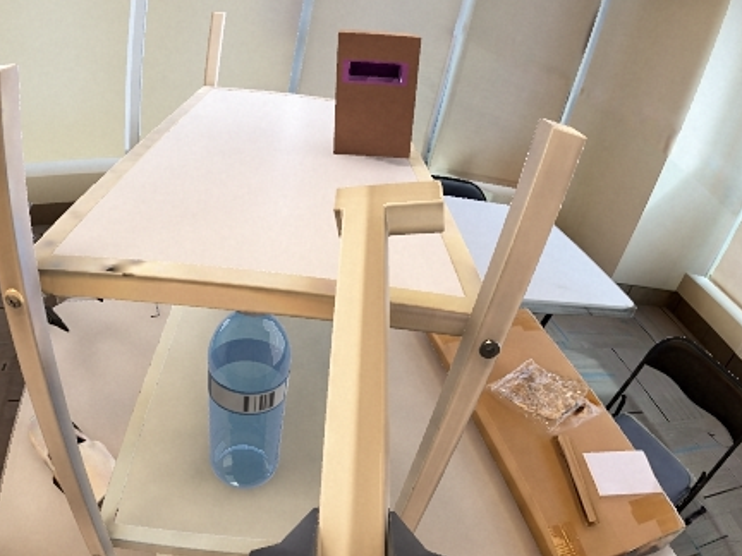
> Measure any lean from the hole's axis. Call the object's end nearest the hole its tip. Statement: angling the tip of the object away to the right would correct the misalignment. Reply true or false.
false
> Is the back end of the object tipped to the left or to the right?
left
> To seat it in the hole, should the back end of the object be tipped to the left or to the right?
right
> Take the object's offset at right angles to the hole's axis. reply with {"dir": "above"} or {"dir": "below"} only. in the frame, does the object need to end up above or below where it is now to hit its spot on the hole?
{"dir": "above"}
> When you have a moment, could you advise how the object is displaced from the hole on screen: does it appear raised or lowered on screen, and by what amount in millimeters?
Lowered, 19.7 mm
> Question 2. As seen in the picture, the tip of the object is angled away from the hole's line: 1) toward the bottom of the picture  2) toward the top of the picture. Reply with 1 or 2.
2
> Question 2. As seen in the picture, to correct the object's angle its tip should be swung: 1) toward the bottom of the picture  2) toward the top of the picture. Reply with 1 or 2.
1
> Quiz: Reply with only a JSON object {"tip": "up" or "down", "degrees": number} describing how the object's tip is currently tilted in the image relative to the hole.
{"tip": "up", "degrees": 13}
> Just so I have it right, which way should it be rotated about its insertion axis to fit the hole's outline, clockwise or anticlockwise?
Clockwise
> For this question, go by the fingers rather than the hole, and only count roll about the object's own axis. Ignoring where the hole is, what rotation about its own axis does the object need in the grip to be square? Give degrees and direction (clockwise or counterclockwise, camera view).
10° clockwise
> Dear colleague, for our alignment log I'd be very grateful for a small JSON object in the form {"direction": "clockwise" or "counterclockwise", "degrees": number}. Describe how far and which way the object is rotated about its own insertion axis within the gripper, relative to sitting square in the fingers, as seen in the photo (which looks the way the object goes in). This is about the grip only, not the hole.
{"direction": "counterclockwise", "degrees": 10}
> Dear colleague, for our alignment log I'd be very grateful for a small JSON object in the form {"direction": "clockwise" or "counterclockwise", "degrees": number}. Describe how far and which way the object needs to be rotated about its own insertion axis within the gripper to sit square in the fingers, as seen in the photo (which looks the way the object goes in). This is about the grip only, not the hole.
{"direction": "clockwise", "degrees": 10}
